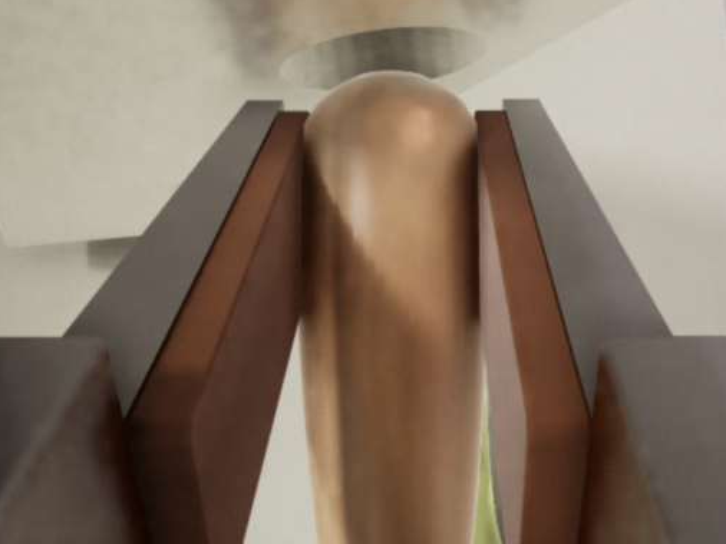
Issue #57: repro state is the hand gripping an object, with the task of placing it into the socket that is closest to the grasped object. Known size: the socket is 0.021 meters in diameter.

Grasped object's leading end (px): (391, 73)
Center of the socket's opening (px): (384, 62)
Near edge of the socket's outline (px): (379, 29)
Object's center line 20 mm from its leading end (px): (391, 271)
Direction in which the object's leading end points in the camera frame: [0.00, -1.00, 0.08]
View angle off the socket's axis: 74°
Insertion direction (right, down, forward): [-0.13, -0.99, 0.10]
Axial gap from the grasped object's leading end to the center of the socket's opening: 1 mm
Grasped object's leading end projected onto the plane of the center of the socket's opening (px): (390, 62)
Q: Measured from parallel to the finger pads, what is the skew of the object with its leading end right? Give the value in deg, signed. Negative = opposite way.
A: 0
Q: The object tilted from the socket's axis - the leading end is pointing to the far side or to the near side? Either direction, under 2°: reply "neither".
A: neither
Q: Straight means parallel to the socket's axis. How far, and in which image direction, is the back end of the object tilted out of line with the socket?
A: 7° to the left
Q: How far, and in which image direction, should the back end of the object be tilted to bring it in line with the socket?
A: 7° to the right
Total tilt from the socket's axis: 7°
